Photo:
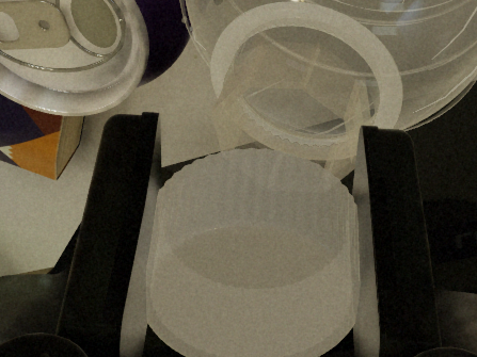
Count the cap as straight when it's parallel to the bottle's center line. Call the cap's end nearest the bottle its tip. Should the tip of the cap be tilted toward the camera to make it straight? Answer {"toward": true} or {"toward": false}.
{"toward": true}
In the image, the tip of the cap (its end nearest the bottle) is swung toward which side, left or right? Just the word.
left
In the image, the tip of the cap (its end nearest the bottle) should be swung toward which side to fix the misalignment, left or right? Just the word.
right
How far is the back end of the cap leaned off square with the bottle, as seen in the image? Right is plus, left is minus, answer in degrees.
12°
